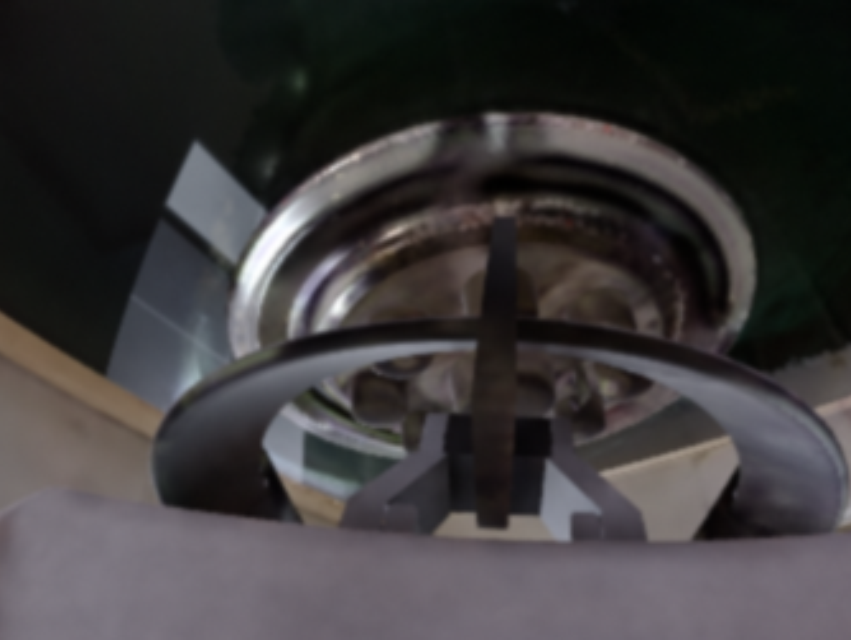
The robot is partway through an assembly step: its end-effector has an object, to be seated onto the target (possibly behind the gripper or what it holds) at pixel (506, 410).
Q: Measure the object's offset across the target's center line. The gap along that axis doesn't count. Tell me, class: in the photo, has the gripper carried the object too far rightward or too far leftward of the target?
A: It has carried it too far leftward.
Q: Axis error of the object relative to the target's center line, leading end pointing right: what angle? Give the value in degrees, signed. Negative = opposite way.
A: 7.8
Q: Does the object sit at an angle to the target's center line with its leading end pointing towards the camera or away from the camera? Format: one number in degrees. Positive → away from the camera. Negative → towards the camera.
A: 9.0
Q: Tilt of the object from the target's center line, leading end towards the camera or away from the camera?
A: away
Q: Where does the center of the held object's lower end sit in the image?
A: (500, 461)
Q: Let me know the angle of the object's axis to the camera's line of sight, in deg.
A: 58.5
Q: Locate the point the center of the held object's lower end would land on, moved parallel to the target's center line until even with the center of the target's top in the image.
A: (494, 411)
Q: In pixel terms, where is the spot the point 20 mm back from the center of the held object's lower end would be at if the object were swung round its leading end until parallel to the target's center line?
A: (506, 509)
